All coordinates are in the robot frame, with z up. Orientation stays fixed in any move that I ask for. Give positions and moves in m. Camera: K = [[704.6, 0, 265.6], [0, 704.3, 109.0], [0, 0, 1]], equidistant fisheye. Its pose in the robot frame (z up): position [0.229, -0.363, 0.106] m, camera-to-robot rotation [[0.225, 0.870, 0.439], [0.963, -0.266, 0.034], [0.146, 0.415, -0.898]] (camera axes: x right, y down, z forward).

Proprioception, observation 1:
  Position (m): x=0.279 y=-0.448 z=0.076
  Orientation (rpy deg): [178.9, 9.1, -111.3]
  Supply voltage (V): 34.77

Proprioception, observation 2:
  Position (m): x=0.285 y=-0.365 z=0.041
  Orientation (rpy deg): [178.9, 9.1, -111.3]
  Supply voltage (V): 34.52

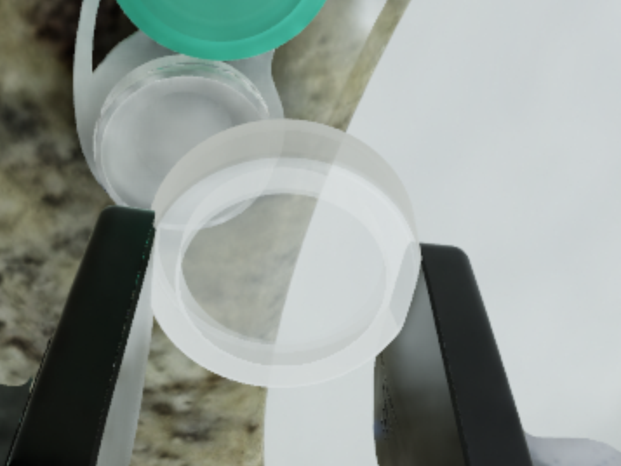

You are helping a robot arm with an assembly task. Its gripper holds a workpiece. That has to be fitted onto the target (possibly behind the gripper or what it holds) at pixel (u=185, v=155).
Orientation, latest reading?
[178.9, 9.1, -111.3]
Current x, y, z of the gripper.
x=0.285 y=-0.365 z=0.041
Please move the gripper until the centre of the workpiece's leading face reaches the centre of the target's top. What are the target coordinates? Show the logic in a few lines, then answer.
Now at x=0.285 y=-0.365 z=0.041
Move by x=-0.002 y=-0.010 z=-0.024
x: 0.285 - 0.002 = 0.283
y: -0.365 - 0.010 = -0.375
z: 0.041 - 0.024 = 0.017
Answer: x=0.283 y=-0.375 z=0.017
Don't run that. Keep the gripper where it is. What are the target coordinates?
x=0.285 y=-0.365 z=0.041
